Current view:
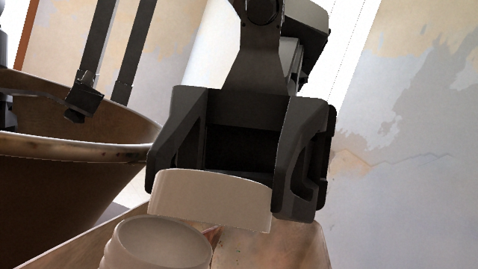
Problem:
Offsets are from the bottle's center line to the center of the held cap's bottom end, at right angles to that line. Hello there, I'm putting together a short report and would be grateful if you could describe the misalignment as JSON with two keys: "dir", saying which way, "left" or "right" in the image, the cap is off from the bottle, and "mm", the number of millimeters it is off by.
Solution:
{"dir": "right", "mm": 12}

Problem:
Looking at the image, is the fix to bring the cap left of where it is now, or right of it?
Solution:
The fix is to bring it left.

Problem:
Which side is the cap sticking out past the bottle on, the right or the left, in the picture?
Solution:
right

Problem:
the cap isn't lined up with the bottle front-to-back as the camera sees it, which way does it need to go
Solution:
back, away from the camera

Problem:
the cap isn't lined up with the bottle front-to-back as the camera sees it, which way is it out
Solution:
forward, toward the camera

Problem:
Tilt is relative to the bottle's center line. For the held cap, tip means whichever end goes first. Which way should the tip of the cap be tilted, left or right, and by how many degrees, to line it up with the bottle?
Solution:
Left, 8 degrees

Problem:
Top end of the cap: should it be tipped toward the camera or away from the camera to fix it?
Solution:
toward

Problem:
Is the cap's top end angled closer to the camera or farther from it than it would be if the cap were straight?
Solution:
It's angled farther from the camera.

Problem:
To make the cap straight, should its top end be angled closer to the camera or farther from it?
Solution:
It should be angled closer to the camera.
